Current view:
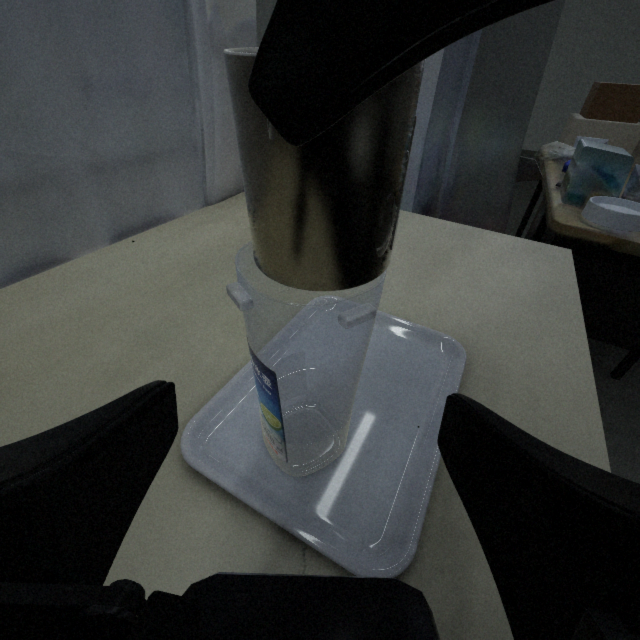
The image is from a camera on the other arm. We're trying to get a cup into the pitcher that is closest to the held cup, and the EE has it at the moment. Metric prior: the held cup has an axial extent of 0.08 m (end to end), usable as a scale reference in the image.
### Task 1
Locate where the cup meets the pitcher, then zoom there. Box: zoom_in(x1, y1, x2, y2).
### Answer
zoom_in(170, 70, 460, 360)
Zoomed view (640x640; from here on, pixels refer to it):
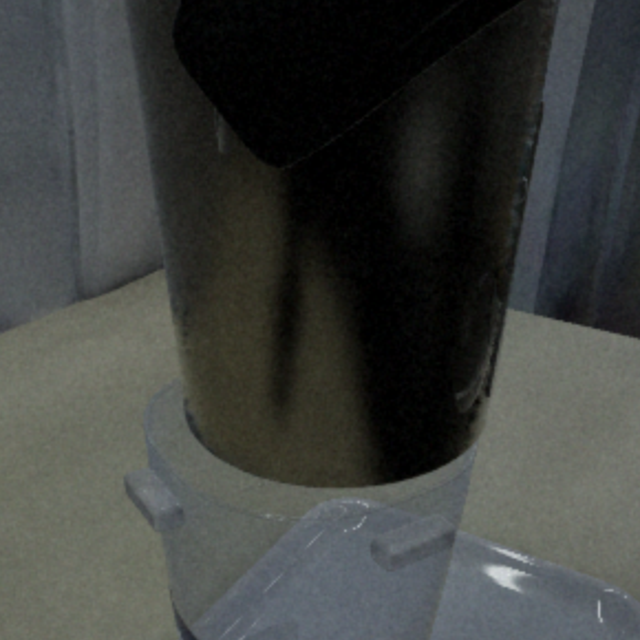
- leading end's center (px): (336, 401)
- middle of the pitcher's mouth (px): (309, 419)
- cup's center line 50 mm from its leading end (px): (339, 164)
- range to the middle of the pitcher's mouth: 17.7 cm
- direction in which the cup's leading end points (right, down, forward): [-0.01, 0.75, 0.66]
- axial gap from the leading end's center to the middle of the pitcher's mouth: 6.4 mm
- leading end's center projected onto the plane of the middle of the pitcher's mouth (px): (334, 425)
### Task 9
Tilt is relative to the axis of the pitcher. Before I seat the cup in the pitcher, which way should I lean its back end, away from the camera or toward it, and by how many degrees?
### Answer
Away from the camera, by 3 degrees.
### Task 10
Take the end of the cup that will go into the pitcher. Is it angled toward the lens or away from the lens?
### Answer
Away from the lens
